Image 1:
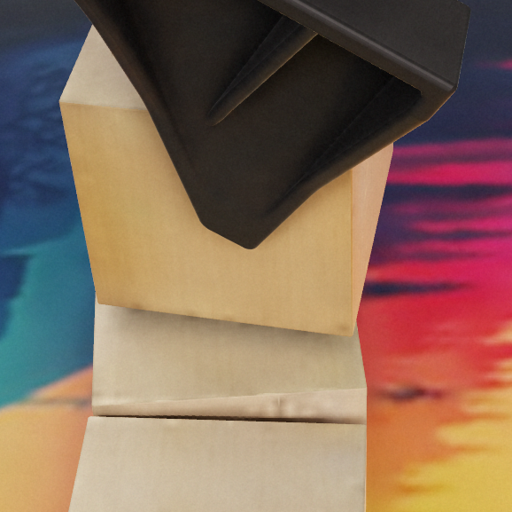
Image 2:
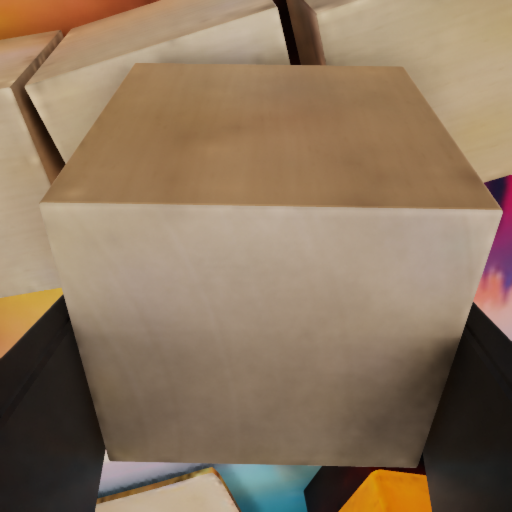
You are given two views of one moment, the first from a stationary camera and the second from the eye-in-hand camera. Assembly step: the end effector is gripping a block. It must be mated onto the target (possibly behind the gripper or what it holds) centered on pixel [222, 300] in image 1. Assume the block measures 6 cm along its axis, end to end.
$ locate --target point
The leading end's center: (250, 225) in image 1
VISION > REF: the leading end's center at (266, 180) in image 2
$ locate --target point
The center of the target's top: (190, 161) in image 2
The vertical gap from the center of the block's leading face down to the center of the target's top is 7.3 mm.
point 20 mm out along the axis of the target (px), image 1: (217, 231)
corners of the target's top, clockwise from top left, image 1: (96, 225), (339, 208), (368, 388), (90, 406)
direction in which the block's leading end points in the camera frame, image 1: [0.10, 0.67, 0.73]
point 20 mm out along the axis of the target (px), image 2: (190, 199)
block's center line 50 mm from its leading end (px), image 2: (265, 320)
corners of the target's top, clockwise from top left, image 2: (21, 85), (278, 4), (326, 221), (125, 278)
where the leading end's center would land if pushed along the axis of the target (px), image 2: (263, 167)
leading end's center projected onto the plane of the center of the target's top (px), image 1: (251, 249)
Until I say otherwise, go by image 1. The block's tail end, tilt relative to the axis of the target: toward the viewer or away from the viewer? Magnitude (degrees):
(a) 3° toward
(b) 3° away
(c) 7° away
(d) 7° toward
d
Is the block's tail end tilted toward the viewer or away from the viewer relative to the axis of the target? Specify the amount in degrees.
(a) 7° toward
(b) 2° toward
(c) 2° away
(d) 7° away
a
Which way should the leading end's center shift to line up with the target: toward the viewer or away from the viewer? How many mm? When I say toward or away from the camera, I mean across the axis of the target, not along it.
toward, 17.1 mm
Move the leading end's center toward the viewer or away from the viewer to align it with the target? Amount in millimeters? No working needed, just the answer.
toward, 17.1 mm
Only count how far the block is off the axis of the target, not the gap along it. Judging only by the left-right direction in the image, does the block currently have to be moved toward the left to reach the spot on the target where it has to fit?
Yes
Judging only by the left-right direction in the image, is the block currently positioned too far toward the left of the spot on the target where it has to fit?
No
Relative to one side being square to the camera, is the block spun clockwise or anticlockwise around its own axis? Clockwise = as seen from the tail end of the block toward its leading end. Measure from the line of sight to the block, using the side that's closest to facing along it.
clockwise
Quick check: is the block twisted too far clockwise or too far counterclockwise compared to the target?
clockwise
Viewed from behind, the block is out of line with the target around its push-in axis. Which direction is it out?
Clockwise
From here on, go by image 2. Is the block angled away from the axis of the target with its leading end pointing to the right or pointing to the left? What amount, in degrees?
right, 7°
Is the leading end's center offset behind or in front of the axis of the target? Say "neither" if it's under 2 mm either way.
behind
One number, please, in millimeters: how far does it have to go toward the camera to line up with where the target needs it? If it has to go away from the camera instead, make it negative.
+4.3 mm
